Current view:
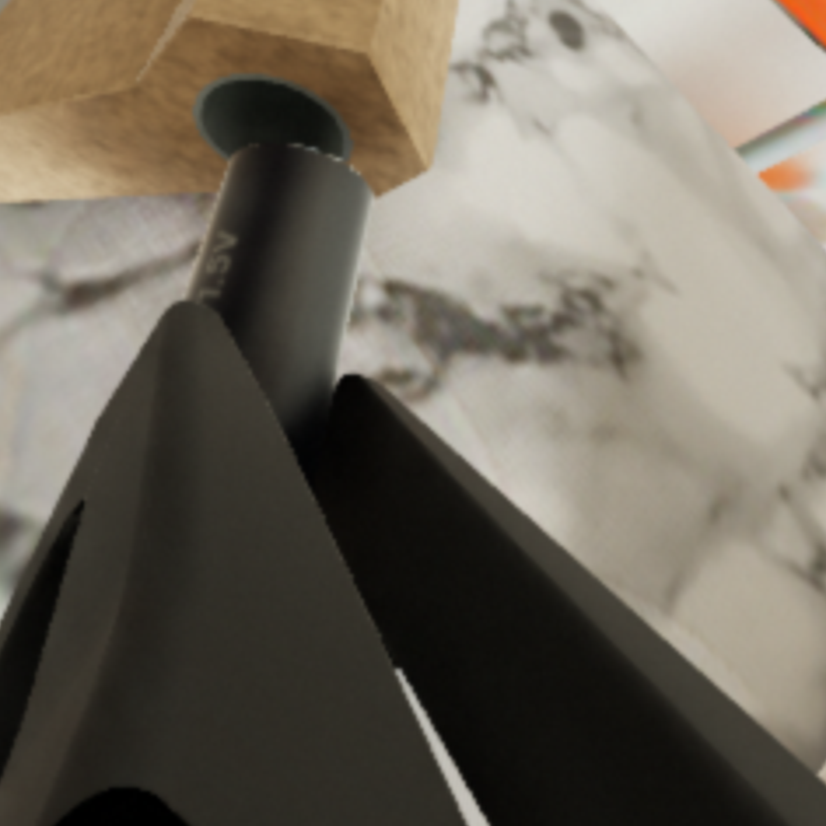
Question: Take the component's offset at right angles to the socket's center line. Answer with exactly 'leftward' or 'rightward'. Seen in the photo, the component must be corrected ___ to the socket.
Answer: leftward
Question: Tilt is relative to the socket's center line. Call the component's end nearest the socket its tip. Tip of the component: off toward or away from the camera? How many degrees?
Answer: Toward, 8°
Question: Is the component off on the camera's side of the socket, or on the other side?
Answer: the camera's side
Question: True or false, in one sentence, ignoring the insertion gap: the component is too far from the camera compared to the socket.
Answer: False, it is not too far from the camera.
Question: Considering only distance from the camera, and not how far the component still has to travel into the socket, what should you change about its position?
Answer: Move it farther from the camera
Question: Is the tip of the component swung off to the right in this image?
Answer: No.
